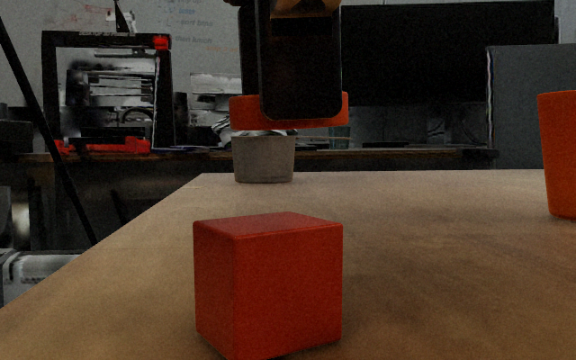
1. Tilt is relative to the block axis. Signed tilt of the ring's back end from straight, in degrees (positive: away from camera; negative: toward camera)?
-3°

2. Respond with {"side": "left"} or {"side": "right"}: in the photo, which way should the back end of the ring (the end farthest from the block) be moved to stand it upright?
{"side": "right"}

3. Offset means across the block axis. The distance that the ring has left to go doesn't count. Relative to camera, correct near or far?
Near

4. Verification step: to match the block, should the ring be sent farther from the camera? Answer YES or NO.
NO

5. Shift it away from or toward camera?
Toward

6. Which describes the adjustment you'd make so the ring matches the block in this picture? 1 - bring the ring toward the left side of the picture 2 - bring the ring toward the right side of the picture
1
